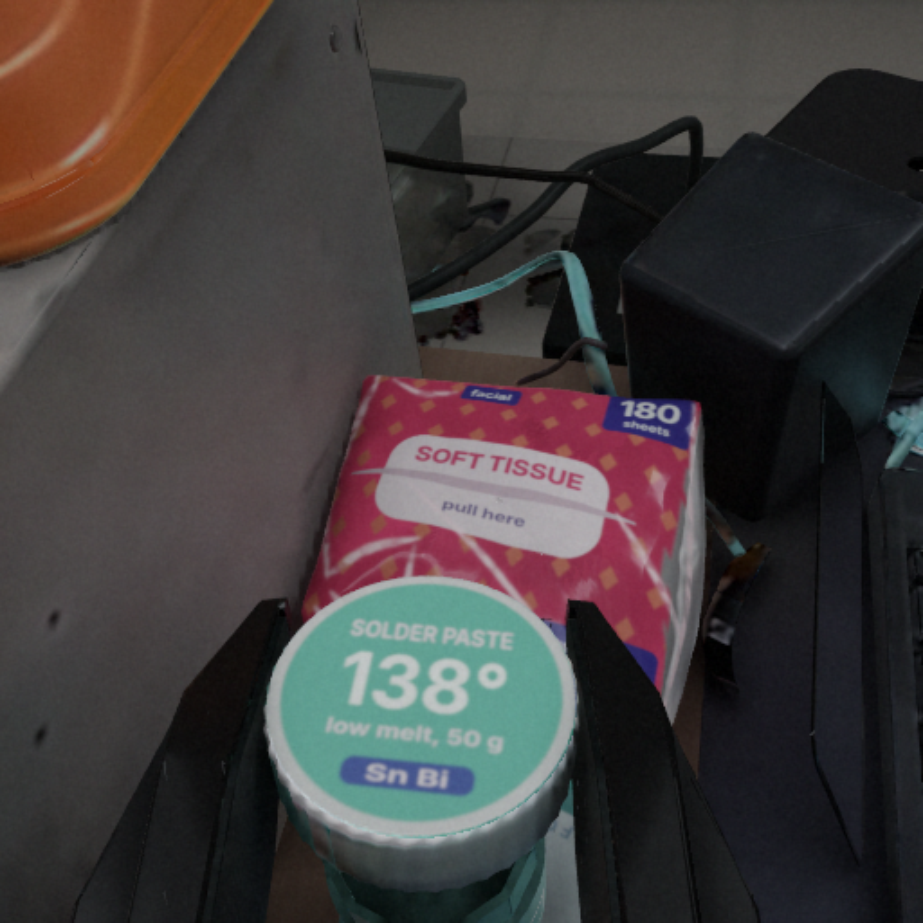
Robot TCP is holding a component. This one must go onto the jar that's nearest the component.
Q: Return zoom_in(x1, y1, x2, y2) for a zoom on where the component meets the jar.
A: zoom_in(230, 410, 710, 890)
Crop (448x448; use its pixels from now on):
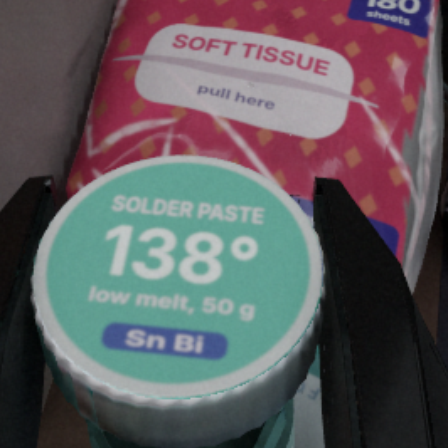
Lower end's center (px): x=181, y=314
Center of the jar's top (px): x=183, y=385
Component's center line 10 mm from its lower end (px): x=179, y=271
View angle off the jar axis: 22°
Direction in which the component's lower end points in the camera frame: [0.01, 0.75, 0.66]
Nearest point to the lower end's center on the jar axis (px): x=159, y=312
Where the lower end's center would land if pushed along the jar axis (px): x=202, y=387
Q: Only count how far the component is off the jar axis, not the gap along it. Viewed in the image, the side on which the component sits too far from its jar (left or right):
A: Right
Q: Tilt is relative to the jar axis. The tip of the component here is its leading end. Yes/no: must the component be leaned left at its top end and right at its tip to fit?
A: yes
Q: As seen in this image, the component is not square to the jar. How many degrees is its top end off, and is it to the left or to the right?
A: 7 degrees, to the right
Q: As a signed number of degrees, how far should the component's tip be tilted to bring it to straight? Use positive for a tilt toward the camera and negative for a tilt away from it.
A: -6°
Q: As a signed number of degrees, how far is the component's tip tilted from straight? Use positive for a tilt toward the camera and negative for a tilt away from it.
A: +6°
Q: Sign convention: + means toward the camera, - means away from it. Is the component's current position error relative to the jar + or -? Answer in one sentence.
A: The error is +.
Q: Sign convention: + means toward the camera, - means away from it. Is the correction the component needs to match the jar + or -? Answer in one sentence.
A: The correction is -.
